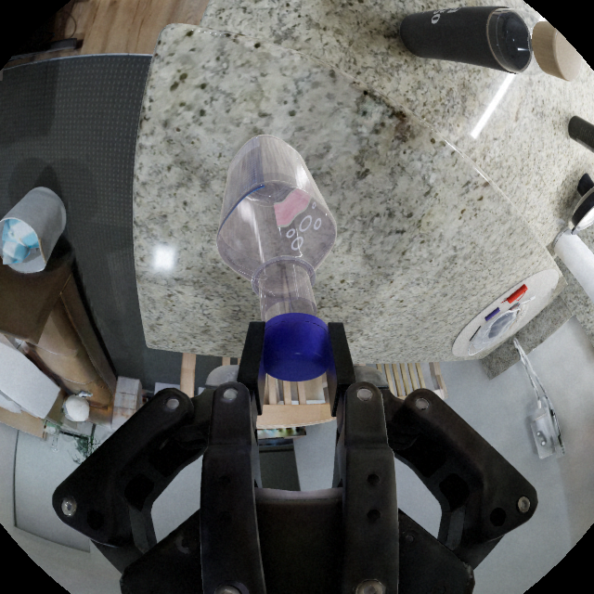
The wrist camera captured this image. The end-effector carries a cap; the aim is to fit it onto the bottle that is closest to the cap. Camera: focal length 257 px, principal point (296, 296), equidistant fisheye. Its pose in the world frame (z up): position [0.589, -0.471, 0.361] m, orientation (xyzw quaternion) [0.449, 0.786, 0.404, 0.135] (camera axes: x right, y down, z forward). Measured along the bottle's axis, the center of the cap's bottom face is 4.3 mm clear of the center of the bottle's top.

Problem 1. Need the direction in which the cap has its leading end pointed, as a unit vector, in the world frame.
[-0.08, 0.13, -0.99]

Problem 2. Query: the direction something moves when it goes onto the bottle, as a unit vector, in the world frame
[0.00, 0.00, -1.00]

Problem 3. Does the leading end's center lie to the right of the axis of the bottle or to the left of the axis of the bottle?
Right

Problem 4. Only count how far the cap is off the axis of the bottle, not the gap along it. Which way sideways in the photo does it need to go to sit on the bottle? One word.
left

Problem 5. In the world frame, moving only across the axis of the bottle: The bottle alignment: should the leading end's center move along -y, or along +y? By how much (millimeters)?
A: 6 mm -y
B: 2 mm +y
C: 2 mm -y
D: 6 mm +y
A

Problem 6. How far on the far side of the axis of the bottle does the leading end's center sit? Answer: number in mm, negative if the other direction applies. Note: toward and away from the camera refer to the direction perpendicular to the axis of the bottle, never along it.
8

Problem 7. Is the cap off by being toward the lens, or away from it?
Away from the lens, 8 mm.

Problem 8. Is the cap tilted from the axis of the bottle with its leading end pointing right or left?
Right

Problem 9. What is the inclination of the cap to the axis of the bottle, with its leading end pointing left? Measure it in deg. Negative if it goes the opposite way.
-9

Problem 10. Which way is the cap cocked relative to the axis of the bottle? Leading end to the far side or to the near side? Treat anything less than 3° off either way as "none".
none

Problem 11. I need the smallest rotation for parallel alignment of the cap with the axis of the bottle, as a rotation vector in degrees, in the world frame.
[-7, -5, 0]
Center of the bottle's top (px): (289, 315)
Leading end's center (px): (295, 331)
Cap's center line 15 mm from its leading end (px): (295, 361)
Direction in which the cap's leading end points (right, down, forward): [0.00, -0.76, 0.65]
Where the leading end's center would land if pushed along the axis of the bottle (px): (294, 324)
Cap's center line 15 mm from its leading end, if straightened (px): (300, 360)
